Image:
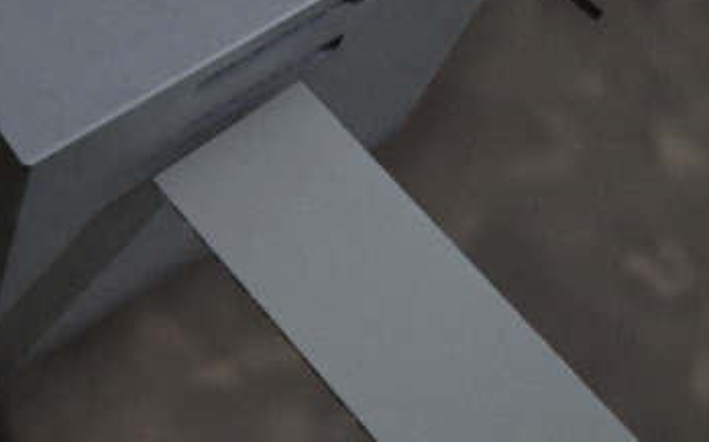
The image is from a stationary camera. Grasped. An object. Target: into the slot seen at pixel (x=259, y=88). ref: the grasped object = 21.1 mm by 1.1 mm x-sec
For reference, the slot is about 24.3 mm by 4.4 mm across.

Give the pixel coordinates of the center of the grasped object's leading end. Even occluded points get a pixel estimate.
(226, 131)
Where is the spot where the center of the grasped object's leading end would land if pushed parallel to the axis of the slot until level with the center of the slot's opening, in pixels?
(215, 115)
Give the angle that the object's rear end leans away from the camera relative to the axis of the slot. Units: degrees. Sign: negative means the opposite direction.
-15
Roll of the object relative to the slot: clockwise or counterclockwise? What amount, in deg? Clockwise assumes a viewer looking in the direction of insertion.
counterclockwise, 8°
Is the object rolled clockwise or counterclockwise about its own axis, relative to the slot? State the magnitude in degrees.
counterclockwise, 8°
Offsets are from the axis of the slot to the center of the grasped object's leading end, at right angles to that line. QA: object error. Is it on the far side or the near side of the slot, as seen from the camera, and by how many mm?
Near side, 2.2 mm
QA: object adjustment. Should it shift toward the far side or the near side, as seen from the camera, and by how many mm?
Far side, 2.2 mm
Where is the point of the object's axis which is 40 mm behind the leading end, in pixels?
(453, 381)
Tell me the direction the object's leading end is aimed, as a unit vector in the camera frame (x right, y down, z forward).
[-0.62, -0.63, 0.47]
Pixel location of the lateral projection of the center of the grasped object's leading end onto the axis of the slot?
(271, 103)
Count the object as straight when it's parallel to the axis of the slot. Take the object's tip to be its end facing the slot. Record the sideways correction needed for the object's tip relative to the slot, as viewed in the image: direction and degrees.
Right, 5°
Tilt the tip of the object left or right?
Right
